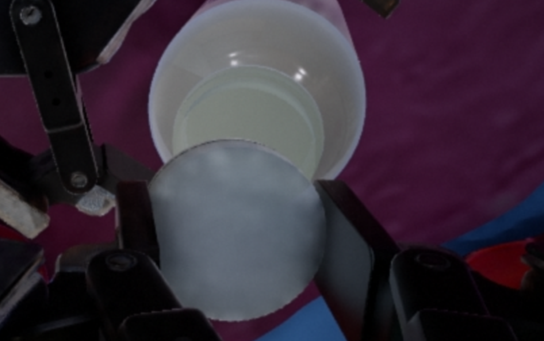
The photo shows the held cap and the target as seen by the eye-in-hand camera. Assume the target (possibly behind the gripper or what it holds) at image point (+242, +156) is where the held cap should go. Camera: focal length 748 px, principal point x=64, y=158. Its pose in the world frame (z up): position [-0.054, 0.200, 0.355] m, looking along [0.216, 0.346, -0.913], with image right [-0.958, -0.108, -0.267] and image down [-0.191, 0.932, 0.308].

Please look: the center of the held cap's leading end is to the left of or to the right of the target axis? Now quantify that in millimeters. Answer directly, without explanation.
Left, 1.1 mm
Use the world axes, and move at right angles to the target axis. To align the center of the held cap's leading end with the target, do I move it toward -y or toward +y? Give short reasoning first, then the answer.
Move to the right ≈ 1.1 mm, along [-1.00, -0.03, 0.00]
Move further from the camera ≈ -8.4 mm, along [-0.03, 1.00, 0.00]
y: 1.1 × -0.03 + -8.4 × 1.0 = -8.4 mm
Answer: -y
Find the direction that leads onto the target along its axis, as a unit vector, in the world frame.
[0.00, 0.00, -1.00]
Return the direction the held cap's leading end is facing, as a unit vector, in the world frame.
[0.19, 0.13, -0.97]
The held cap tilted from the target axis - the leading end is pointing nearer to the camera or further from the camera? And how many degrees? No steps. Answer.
Further, 7°
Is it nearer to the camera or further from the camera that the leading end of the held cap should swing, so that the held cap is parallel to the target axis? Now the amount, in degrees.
Nearer, 7°
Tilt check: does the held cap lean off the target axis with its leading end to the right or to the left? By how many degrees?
Left, 11°
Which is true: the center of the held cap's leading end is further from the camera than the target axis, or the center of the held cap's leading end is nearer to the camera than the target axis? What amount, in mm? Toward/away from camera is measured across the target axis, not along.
Further, 8.4 mm
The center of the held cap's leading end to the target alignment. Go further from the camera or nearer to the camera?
Nearer
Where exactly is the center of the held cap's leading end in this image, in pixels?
x=226, y=222
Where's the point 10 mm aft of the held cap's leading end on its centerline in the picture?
x=233, y=236
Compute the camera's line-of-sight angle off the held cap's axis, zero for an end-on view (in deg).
19°
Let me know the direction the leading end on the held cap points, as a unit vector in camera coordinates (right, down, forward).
[0.06, -0.21, 0.97]
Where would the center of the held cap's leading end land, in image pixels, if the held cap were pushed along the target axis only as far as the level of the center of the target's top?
x=232, y=186
